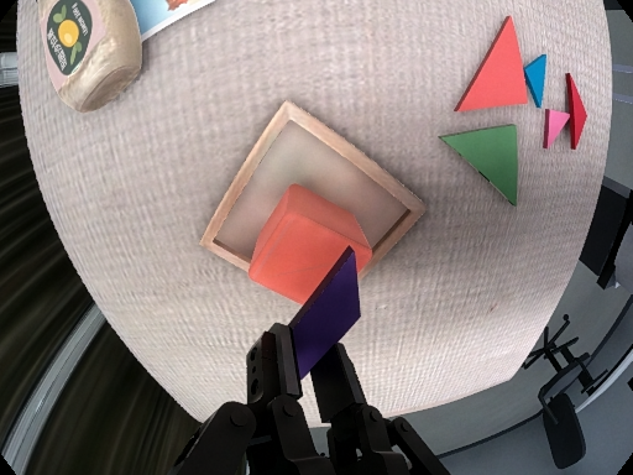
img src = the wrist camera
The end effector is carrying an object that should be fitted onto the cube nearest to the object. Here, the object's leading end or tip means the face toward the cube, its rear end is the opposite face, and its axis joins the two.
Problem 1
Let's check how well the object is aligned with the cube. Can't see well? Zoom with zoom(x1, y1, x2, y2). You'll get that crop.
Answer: zoom(200, 160, 430, 390)
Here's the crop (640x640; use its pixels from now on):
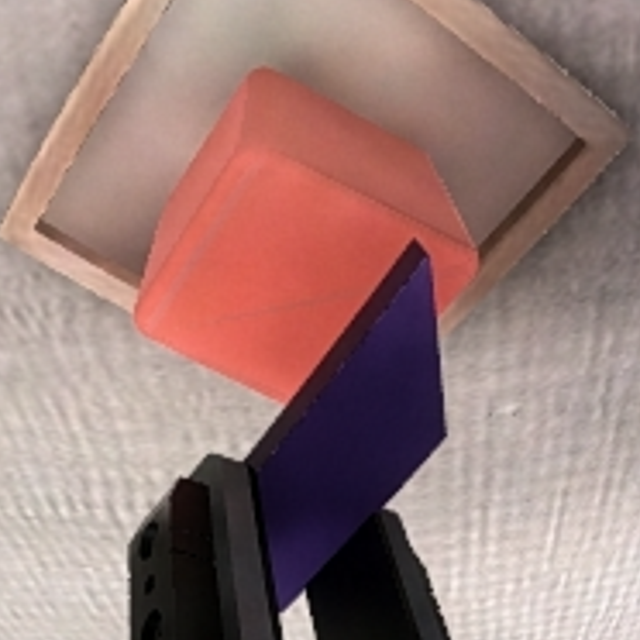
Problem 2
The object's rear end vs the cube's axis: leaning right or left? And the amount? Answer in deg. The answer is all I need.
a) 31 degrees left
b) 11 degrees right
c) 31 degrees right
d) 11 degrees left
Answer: b
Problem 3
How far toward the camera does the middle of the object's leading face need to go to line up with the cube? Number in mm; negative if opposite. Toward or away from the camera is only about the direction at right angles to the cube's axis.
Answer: 7.7
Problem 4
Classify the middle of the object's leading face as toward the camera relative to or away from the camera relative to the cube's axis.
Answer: Away
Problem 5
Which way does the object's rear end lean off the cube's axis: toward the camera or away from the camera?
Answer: Toward
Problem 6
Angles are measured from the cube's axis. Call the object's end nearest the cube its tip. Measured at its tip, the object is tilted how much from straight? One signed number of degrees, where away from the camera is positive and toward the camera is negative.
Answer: +4°
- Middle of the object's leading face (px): [334, 447]
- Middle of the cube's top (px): [301, 303]
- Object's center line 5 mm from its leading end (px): [341, 467]
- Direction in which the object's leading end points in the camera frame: [-0.23, -0.41, 0.88]
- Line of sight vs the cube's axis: 35 degrees
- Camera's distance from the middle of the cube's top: 14.4 cm
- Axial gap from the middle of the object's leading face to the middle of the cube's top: 31.6 mm
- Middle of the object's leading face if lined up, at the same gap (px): [304, 416]
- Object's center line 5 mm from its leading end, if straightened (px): [335, 469]
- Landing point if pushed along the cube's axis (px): [326, 333]
